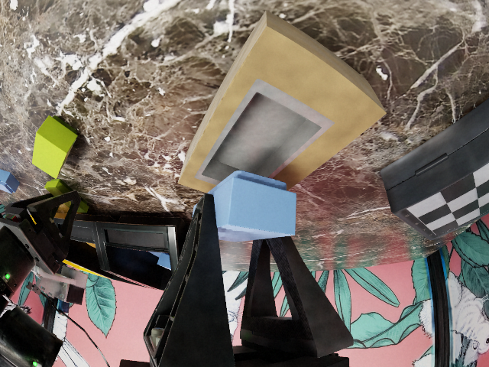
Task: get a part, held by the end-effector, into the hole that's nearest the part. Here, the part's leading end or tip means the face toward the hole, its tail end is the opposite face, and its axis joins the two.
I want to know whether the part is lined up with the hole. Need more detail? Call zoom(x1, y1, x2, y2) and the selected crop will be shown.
zoom(110, 20, 380, 290)
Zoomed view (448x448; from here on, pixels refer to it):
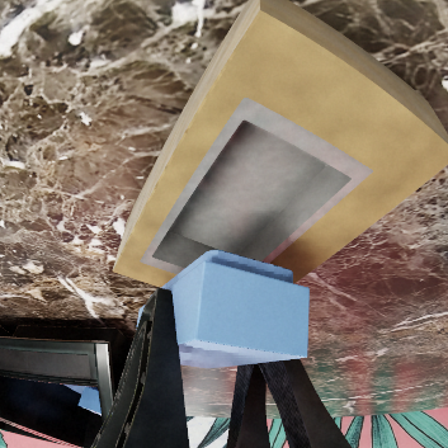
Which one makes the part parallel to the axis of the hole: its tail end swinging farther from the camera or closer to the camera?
Closer
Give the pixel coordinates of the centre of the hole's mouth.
[238, 221]
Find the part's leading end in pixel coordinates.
[210, 286]
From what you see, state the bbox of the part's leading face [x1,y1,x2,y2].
[148, 246, 298, 309]
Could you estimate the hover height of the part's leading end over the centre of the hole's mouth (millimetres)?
13.2
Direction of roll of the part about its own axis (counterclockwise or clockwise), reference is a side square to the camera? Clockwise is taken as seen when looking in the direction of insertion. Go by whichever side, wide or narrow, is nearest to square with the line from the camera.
Clockwise
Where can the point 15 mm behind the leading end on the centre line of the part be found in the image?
[206, 331]
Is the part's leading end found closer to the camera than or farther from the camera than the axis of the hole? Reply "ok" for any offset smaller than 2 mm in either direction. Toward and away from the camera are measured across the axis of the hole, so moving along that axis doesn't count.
Farther
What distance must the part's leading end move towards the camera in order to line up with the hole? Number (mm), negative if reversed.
17.6
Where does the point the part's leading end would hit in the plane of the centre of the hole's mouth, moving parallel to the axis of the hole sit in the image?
[214, 253]
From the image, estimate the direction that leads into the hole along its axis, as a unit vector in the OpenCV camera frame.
[0.07, -0.83, 0.56]
